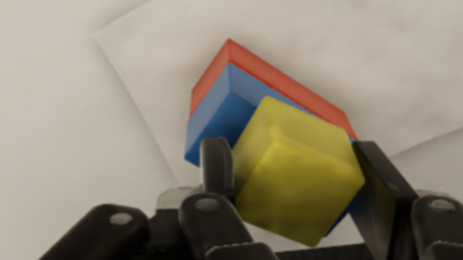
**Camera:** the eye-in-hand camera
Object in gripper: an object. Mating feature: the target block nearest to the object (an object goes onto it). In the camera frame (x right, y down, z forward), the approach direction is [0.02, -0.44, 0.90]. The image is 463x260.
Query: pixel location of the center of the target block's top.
(281, 170)
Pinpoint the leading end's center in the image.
(284, 145)
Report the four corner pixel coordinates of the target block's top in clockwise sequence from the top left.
(230, 91), (379, 181), (325, 239), (182, 159)
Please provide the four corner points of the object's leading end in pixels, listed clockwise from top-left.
(264, 92), (347, 128), (301, 193), (223, 161)
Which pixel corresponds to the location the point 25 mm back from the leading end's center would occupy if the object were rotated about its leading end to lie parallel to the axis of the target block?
(294, 188)
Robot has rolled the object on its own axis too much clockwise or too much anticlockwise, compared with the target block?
anticlockwise
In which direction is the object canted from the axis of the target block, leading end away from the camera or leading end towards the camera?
towards
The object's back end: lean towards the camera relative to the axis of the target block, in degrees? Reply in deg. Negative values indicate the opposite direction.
-4
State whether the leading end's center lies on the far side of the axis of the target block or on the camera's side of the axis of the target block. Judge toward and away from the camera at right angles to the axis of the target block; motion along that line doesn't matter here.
camera's side
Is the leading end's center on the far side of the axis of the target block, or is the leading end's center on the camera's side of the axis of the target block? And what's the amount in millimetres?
camera's side, 10 mm
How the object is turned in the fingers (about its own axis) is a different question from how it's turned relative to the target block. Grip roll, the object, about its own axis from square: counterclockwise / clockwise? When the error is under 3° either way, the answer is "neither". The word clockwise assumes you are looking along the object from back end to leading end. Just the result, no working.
clockwise
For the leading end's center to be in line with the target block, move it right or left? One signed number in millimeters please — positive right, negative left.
-3
